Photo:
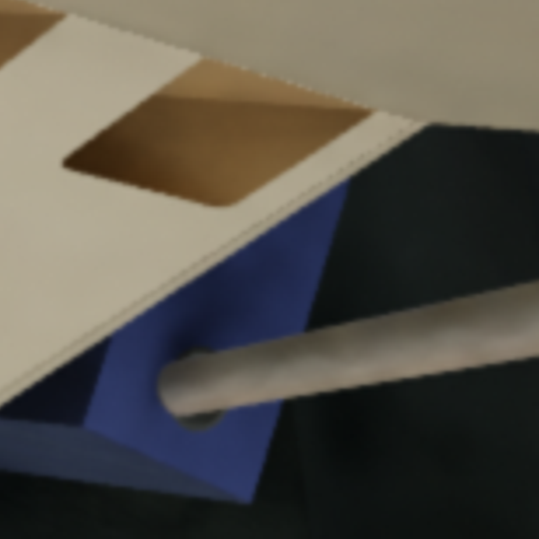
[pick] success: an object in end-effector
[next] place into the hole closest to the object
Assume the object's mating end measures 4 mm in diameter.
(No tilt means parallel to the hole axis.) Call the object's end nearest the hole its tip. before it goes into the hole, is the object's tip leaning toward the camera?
yes

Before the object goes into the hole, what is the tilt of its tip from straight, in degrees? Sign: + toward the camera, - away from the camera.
+6°

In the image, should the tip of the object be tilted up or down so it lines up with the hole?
up

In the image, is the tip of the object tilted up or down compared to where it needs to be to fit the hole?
down

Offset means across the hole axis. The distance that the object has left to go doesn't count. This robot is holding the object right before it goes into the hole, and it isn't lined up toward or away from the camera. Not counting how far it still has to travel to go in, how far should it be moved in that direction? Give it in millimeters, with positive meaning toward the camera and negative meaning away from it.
-2.9 mm
